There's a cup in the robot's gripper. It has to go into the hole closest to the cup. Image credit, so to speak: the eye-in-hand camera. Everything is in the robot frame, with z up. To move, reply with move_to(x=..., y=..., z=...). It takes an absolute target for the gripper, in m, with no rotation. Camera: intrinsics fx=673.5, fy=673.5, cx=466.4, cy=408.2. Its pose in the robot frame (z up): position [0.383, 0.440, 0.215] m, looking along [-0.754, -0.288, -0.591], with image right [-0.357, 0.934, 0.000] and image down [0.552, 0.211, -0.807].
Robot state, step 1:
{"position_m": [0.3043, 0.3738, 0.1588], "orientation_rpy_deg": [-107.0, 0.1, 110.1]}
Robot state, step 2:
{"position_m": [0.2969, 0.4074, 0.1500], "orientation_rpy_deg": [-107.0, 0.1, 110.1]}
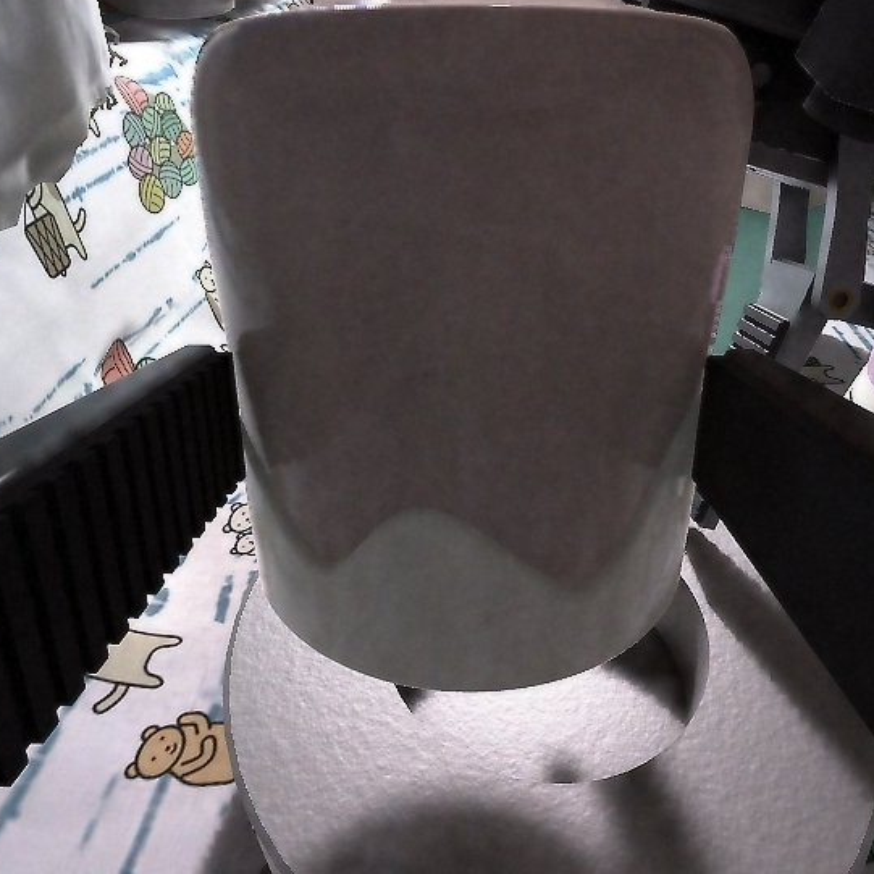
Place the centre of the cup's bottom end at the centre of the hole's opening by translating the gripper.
move_to(x=0.2722, y=0.4200, z=0.0967)
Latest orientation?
[-107.0, 0.1, 110.1]
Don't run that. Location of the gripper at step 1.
[0.3043, 0.3738, 0.1588]
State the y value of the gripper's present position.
0.4074
